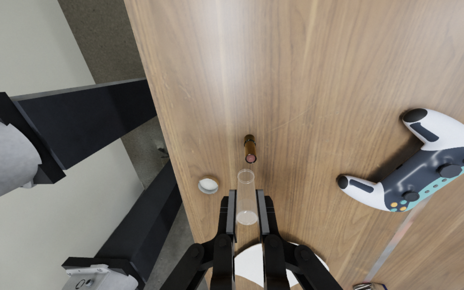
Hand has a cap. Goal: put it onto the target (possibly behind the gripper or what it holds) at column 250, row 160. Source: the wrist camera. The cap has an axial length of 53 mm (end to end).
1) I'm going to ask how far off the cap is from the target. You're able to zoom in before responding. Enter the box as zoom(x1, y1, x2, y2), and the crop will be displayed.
zoom(180, 130, 280, 230)
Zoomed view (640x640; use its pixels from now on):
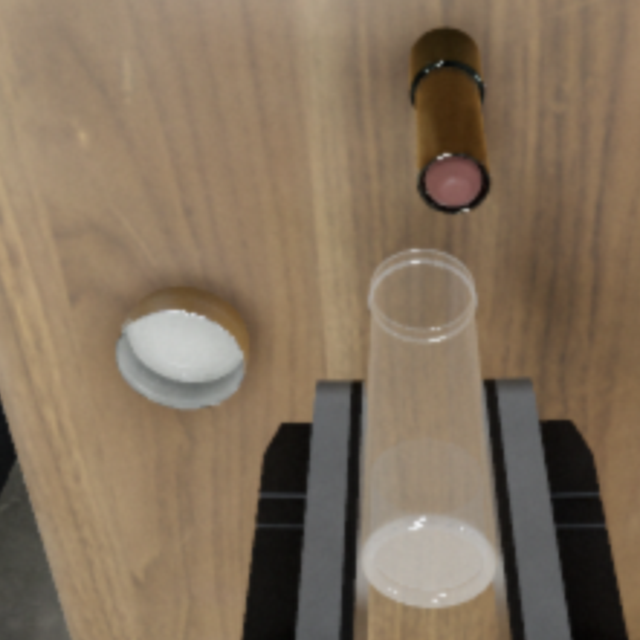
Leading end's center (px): (422, 290)
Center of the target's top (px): (454, 192)
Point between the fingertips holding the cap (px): (425, 457)
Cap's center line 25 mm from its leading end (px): (424, 400)
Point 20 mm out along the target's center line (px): (458, 253)
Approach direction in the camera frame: [0.07, -0.47, 0.88]
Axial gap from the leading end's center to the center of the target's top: 32.1 mm
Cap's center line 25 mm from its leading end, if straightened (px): (424, 398)
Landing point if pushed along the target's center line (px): (420, 187)

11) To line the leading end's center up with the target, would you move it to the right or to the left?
Right
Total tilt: 1 degree
